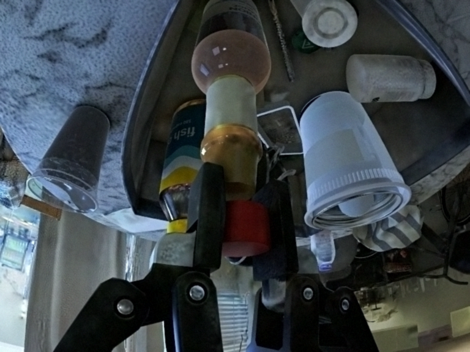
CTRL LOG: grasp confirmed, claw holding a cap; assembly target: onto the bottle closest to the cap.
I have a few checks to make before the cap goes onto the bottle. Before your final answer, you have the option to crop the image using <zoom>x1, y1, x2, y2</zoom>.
<zoom>170, 140, 300, 270</zoom>
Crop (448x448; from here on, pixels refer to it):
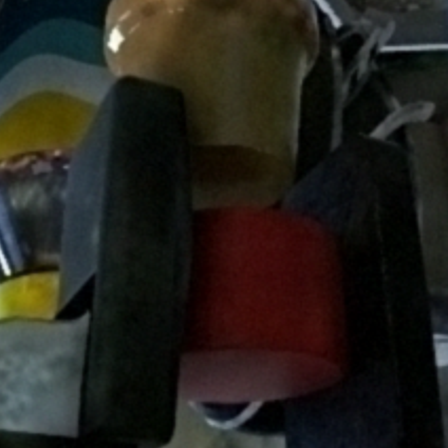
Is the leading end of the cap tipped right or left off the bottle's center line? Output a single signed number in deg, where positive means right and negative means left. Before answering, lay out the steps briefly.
Leading end at x=230, y=252
10 mm back along its center line: x=232, y=338
If it were straight, that would be at x=232, y=338
The difference has a component of 0.6 px left
At about 9.46 px/mm, that's 0.6 / 9.46 = 0.1 mm
Its back end leans asin(0.1 / 10) = 1° that way, so its leading end points right
=> 1
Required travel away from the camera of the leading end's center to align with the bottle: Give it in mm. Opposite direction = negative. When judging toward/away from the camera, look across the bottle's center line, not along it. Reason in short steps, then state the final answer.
Leading end at x=230, y=252, bottle at x=213, y=184
Gap along the axis ≈ 7.1 mm
Pushed straight on, it lands at x=229, y=194
Its miss has a component of 10.1 px away from the camera
Scale that way ≈ 3.92 px/mm
Offset = 10.1 / 3.92 = 2.6 mm
=> -2.6
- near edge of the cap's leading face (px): x=231, y=204
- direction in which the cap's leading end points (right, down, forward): [-0.01, -0.85, 0.53]
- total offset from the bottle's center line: 3.1 mm
